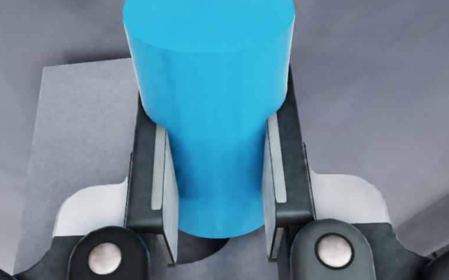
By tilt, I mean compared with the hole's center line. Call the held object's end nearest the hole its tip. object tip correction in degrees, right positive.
2
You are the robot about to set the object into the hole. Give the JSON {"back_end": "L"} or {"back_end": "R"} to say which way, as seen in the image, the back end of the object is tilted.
{"back_end": "R"}
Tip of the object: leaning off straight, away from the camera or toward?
Toward
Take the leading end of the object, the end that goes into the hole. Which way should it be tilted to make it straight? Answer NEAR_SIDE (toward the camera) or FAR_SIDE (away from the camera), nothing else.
FAR_SIDE
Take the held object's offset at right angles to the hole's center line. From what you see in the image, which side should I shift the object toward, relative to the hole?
The left
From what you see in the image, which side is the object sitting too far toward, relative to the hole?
The right
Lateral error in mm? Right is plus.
12.2 mm
